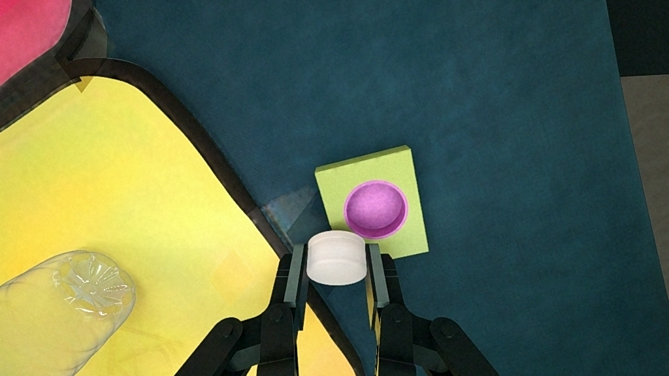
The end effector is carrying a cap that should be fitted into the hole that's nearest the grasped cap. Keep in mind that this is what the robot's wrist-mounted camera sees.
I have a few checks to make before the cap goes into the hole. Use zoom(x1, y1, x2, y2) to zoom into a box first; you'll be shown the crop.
zoom(210, 130, 440, 360)
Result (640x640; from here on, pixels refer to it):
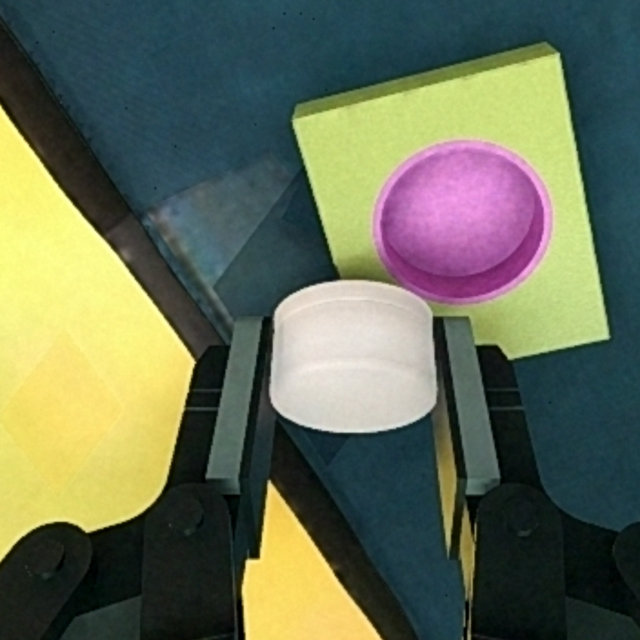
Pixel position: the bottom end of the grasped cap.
[353, 321]
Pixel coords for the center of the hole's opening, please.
[462, 225]
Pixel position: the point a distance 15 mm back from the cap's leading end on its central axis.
[353, 393]
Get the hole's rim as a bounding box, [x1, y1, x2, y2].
[380, 147, 544, 298]
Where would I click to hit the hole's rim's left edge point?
[381, 234]
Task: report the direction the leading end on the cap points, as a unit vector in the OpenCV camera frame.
[0.00, -0.77, 0.64]
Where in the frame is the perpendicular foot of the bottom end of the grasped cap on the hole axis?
[470, 254]
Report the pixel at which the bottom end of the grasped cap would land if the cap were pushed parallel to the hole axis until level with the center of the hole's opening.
[354, 288]
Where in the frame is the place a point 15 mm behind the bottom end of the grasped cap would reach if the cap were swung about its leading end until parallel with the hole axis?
[352, 364]
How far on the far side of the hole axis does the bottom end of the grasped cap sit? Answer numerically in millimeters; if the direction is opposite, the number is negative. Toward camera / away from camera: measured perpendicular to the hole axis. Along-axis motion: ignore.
+12
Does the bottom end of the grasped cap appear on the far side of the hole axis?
Yes
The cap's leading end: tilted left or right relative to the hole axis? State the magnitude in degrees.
Right, 3.2°
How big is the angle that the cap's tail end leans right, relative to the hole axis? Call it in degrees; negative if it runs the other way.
-3.2
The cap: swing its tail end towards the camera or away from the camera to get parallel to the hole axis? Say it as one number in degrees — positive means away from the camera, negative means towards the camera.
-30.8
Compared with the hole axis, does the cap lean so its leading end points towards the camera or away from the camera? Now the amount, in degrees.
Towards, 30.8°
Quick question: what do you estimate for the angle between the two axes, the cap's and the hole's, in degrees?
31.0°
